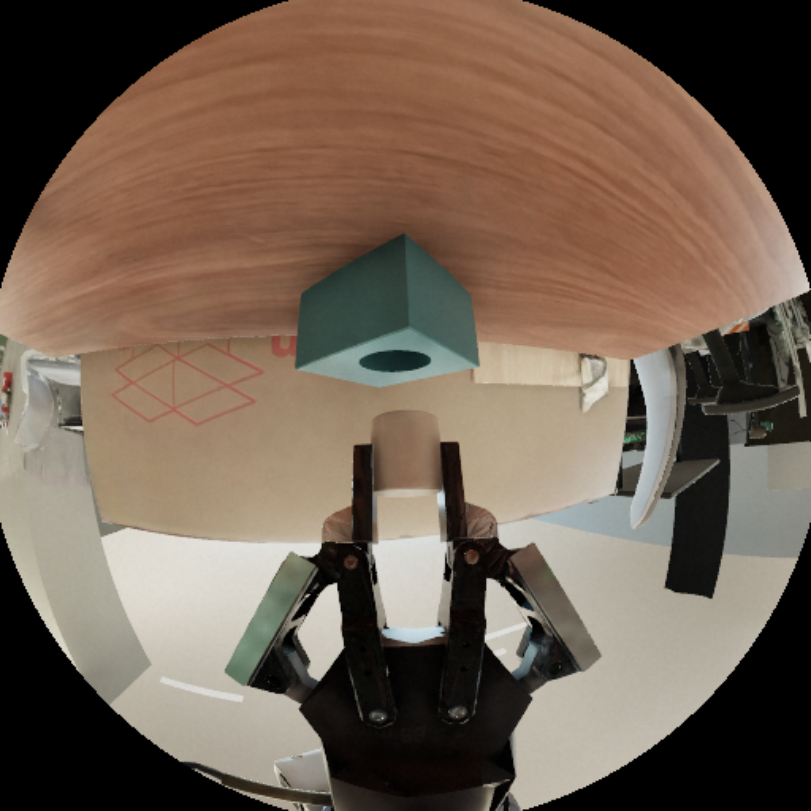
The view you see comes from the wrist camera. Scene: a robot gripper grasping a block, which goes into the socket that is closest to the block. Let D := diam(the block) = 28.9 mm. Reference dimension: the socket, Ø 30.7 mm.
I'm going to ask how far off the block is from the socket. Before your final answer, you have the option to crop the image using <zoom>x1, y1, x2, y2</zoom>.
<zoom>270, 300, 480, 510</zoom>
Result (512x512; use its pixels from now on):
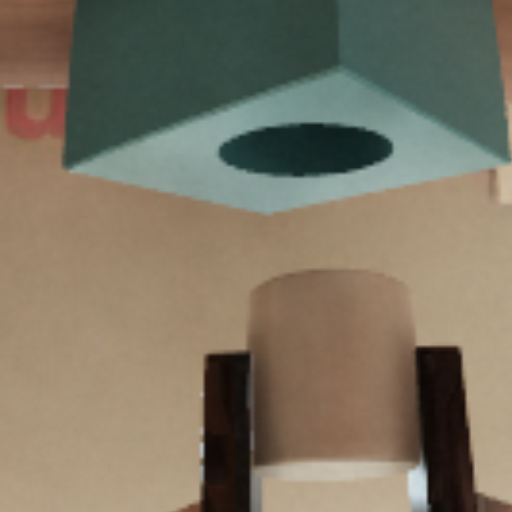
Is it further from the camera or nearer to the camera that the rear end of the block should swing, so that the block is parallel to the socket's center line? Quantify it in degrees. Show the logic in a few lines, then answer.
If it were straight, the block would be seen about 85° from end-on
It's seen about 70° from end-on
Its rear end leans 85 - 70 = 15° nearer to the camera, so its leading end points further from the camera
Answer: 15° further
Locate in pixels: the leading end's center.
(330, 299)
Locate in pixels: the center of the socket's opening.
(305, 153)
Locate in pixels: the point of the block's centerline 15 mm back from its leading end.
(333, 384)
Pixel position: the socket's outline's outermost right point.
(394, 150)
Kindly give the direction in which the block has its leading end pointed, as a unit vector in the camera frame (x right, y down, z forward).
[-0.03, -0.92, 0.40]
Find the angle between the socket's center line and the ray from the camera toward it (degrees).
73
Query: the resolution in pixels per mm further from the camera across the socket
1.7
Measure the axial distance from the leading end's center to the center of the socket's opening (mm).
25.1
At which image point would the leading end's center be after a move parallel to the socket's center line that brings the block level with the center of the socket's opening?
(324, 159)
